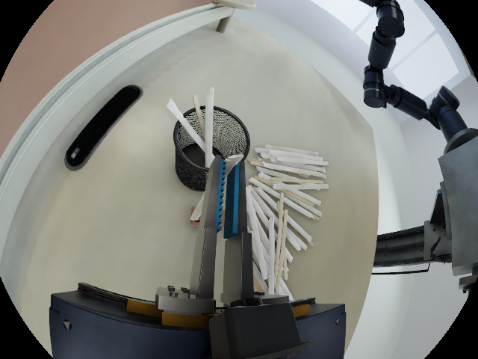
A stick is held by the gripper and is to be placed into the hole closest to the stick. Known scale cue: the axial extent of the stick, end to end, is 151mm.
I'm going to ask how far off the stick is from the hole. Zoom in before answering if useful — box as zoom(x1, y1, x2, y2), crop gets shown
zoom(140, 170, 240, 270)
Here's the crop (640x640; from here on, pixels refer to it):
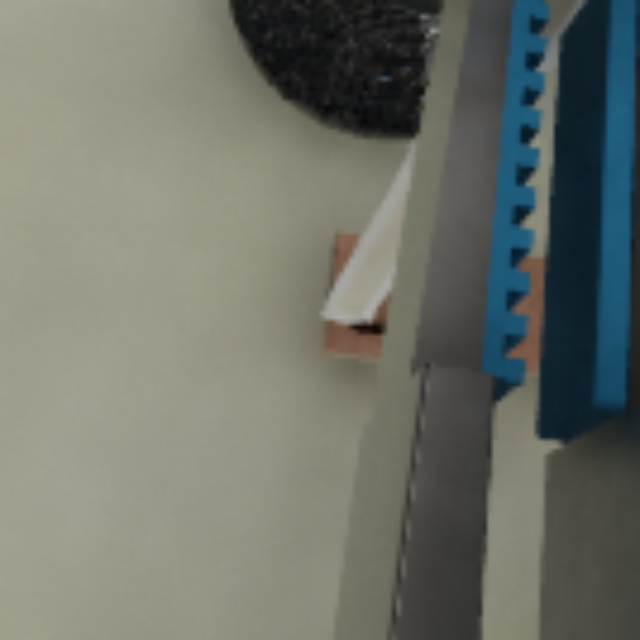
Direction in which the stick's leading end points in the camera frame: [-0.39, 0.46, 0.80]
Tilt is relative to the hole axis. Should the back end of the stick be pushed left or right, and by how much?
Left, 4°
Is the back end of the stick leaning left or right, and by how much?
Right, 4°
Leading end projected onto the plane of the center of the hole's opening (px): (340, 322)
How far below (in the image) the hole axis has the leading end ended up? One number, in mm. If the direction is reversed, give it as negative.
0
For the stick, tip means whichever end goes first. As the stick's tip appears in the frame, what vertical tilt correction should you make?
Tip tilted up
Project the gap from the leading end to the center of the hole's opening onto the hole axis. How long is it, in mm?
Hard to tell from nearly end-on: roughly 2 to 28 mm. A look from the side would help.
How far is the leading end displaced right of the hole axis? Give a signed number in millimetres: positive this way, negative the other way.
-7
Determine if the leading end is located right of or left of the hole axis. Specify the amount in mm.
Left, 7 mm
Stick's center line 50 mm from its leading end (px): (394, 240)
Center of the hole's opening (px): (373, 325)
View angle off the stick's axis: 18 degrees
